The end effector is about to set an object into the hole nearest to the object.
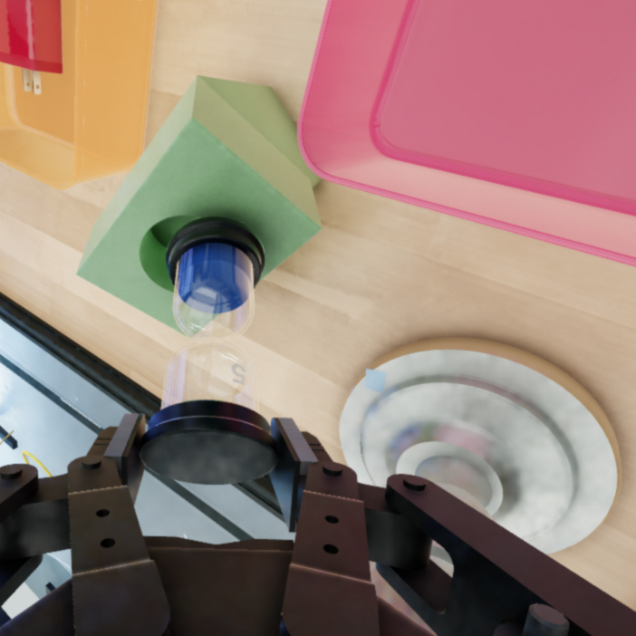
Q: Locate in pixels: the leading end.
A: (215, 256)
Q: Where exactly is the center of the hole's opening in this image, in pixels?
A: (187, 258)
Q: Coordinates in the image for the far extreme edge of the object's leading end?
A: (211, 291)
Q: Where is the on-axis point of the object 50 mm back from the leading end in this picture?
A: (212, 339)
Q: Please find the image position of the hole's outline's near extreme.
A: (188, 215)
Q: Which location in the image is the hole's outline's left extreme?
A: (139, 255)
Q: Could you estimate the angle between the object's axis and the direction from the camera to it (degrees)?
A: 40 deg
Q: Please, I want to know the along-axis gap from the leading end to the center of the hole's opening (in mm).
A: 8.5 mm
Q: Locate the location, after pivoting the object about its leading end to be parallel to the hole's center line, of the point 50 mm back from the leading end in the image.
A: (213, 334)
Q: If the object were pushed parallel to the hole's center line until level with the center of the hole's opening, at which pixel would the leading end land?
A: (215, 246)
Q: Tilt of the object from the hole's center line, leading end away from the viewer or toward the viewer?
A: toward
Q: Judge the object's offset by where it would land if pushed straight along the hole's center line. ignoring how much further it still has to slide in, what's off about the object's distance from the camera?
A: it's too close
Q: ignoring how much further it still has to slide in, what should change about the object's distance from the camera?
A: make it farther
